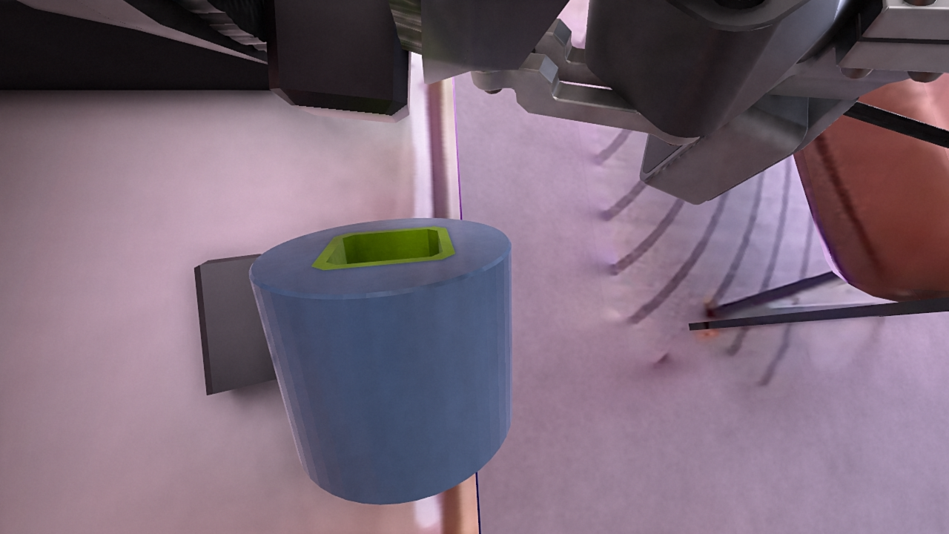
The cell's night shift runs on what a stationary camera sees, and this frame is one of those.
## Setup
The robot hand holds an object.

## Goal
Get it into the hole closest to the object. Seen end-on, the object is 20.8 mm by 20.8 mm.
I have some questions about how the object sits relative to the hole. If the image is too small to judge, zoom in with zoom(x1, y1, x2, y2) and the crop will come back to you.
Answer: zoom(130, 0, 630, 500)
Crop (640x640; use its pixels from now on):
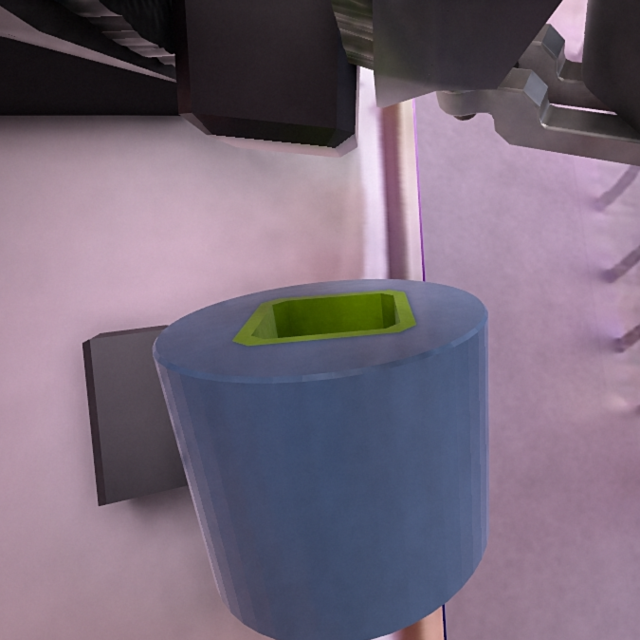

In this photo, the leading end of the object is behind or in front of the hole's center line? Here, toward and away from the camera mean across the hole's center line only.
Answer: In front

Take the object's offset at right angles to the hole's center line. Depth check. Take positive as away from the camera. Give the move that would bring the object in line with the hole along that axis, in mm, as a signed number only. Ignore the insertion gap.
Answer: +4

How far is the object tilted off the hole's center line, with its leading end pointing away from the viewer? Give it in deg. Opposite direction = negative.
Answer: -2

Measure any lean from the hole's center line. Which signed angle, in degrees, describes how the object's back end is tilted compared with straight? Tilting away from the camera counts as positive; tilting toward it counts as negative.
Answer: +2°

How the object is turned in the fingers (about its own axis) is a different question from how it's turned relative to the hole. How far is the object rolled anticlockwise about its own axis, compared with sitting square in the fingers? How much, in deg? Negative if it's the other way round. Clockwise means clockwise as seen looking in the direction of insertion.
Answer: +1

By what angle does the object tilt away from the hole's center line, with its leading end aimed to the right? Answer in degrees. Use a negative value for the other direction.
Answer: -8

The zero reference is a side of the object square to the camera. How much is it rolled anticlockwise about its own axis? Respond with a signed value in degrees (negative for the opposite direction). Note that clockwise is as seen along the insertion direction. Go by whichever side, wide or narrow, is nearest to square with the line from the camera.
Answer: -9

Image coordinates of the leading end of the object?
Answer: (281, 147)

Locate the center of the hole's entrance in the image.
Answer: (330, 312)

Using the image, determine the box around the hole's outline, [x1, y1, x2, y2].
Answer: [247, 292, 401, 340]

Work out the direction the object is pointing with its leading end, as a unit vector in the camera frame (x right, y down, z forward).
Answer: [-0.08, 0.96, 0.28]

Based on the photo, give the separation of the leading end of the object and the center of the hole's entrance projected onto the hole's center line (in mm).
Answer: 26 mm

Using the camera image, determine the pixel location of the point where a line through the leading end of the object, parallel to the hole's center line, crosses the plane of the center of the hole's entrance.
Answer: (307, 321)
